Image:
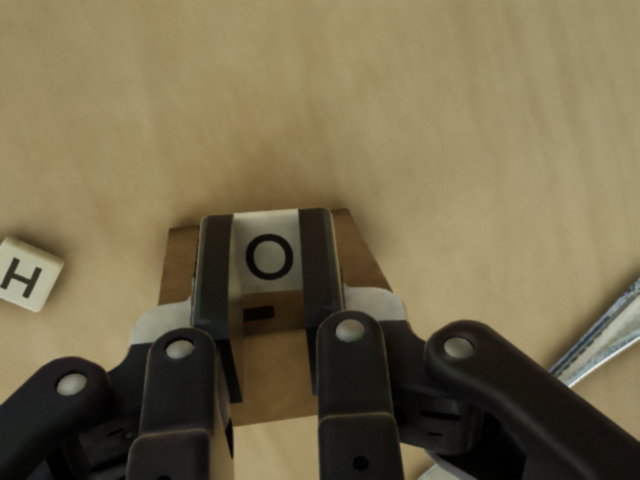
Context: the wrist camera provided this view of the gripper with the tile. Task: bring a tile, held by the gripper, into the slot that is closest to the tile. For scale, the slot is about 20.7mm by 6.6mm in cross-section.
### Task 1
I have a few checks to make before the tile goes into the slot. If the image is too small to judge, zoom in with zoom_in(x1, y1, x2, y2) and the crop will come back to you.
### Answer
zoom_in(150, 80, 450, 380)
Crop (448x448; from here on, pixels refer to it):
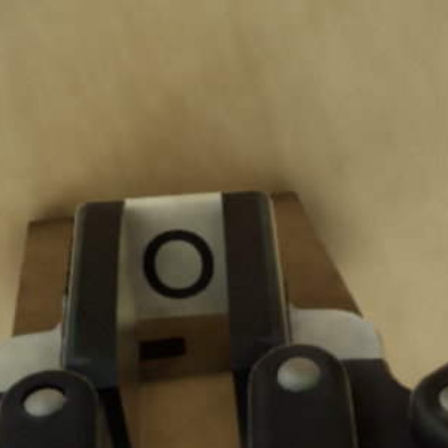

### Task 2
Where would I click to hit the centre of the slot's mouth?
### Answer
(120, 353)

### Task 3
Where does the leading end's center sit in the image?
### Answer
(183, 311)

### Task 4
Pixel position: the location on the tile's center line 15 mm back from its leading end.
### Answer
(174, 223)

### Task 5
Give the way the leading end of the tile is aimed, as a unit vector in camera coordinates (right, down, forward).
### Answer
[0.07, 0.93, 0.36]

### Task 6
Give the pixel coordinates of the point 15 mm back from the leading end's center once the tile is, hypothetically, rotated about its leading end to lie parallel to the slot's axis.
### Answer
(174, 223)

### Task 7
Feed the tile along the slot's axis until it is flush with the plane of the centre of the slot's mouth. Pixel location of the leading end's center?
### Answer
(186, 341)

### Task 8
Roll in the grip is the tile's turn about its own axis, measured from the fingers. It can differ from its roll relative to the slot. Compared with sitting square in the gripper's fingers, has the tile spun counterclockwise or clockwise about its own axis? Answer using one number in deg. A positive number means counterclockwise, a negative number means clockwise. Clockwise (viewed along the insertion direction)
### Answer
-1.3

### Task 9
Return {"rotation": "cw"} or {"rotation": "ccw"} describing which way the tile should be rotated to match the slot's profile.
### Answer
{"rotation": "ccw"}

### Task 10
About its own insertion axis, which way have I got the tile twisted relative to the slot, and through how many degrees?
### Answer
Clockwise, through 6.3 degrees.

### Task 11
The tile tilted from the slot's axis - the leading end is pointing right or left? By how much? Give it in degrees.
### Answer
Left, 0.2°
